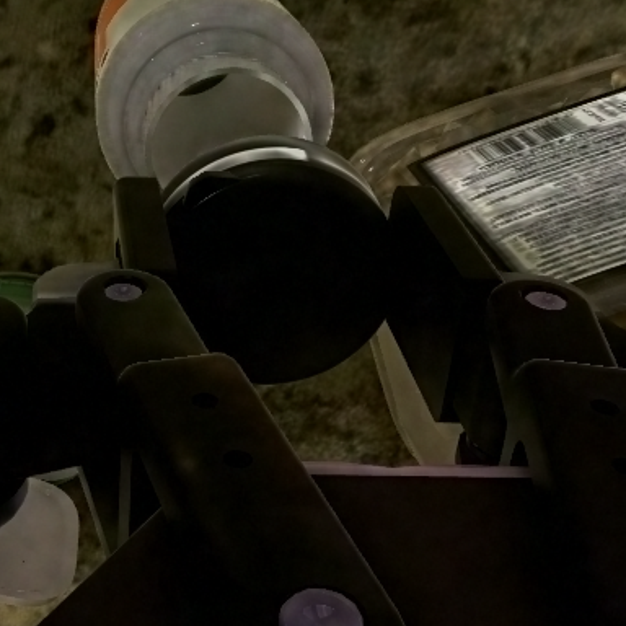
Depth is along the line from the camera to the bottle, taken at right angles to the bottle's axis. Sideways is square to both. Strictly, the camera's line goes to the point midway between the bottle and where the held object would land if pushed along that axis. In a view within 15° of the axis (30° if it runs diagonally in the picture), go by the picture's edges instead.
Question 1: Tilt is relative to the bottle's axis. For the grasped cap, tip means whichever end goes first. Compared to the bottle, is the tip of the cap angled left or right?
Right.
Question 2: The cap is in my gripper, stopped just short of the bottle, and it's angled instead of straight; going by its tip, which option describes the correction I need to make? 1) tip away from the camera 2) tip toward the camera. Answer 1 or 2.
1
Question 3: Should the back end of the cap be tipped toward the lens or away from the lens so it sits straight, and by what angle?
Toward the lens, 4°
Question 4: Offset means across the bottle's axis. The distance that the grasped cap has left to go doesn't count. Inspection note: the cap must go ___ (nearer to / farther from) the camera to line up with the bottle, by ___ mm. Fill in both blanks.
Nearer to, 9 mm
